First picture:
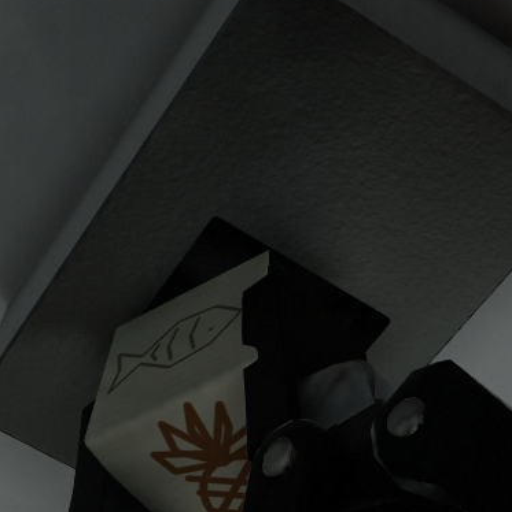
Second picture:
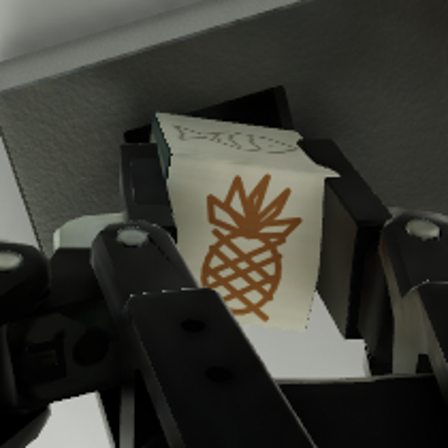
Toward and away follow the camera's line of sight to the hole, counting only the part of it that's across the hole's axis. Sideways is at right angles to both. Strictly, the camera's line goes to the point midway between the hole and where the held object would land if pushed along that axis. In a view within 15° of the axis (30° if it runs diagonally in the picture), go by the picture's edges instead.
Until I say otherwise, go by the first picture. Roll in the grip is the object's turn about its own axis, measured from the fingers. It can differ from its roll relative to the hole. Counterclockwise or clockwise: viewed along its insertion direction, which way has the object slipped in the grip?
It has slipped clockwise in the grip.
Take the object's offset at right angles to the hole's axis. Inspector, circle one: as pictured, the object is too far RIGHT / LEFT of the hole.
Left
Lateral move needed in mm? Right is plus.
0.9 mm
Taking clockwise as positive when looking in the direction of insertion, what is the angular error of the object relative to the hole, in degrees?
25.2°
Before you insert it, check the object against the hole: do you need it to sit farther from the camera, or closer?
Closer
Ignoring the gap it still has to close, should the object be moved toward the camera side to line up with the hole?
Yes
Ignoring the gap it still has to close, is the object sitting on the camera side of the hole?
No
